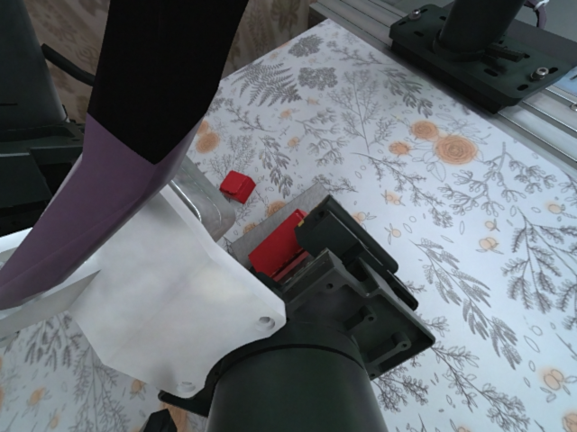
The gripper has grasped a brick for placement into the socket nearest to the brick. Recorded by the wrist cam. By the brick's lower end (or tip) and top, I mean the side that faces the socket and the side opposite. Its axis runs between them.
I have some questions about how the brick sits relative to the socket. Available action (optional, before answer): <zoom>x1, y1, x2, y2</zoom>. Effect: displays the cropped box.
<zoom>230, 190, 360, 320</zoom>
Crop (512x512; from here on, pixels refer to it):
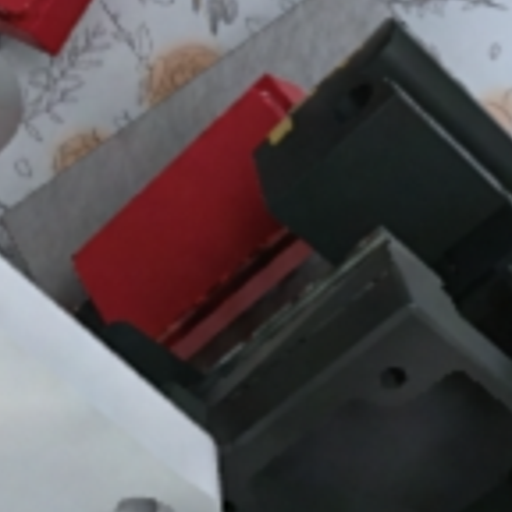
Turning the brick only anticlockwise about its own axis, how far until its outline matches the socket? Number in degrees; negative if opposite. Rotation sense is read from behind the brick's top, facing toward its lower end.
-1
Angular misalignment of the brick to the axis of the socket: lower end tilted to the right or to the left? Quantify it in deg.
right, 14 deg
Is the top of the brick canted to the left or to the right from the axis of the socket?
left
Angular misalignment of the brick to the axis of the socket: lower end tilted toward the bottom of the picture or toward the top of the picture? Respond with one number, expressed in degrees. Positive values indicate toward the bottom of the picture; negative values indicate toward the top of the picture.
-11
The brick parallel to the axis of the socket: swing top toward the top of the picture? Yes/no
yes
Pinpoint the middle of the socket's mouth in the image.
(252, 227)
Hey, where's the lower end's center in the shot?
(241, 224)
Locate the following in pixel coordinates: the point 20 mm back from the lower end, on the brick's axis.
(200, 224)
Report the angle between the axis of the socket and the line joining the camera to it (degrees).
16 deg
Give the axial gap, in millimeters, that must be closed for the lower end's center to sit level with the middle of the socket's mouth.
Hard to tell from this far: about 7 to 27 mm. A closer look would help.
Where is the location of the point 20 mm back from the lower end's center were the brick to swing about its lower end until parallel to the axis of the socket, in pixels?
(222, 204)
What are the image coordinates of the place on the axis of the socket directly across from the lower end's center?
(242, 216)
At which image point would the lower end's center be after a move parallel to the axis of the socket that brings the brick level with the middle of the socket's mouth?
(251, 235)
